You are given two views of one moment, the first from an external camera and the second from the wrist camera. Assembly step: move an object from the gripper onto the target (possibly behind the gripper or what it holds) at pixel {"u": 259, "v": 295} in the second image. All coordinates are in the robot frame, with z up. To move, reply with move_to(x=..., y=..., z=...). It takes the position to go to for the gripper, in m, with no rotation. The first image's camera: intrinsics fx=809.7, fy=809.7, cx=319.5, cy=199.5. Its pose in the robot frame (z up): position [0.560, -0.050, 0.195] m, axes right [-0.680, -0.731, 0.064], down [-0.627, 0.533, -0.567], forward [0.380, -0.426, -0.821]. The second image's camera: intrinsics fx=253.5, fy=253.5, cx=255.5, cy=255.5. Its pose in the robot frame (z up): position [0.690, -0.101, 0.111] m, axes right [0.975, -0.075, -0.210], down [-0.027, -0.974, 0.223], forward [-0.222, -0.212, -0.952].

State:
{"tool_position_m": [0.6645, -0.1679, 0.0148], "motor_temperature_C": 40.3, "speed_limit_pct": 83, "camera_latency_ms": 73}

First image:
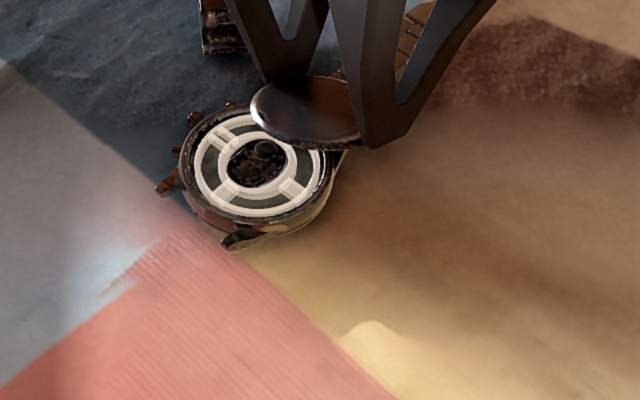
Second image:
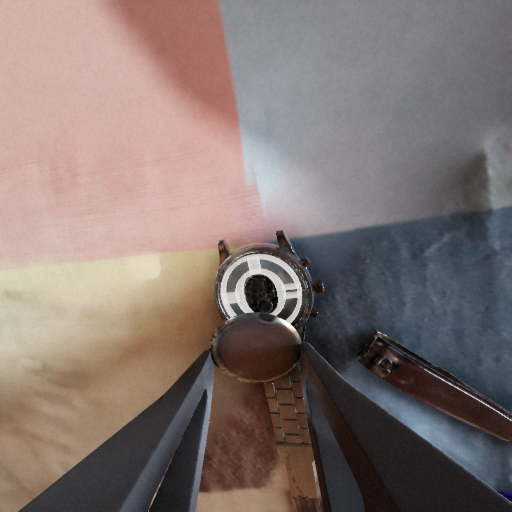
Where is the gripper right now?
[0.6645, -0.1679, 0.0148]

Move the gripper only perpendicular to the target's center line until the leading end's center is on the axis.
move_to(x=0.6665, y=-0.1468, z=0.0148)

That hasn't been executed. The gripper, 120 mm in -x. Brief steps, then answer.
Now at [0.6645, -0.1679, 0.0148]
Move by [-0.1200, 0.0000, 0.0000]
x: 0.6645 - 0.1200 = 0.5445
y: -0.1679 + 0.0000 = -0.1679
z: 0.0148 + 0.0000 = 0.0148
So: move_to(x=0.5445, y=-0.1679, z=0.0148)
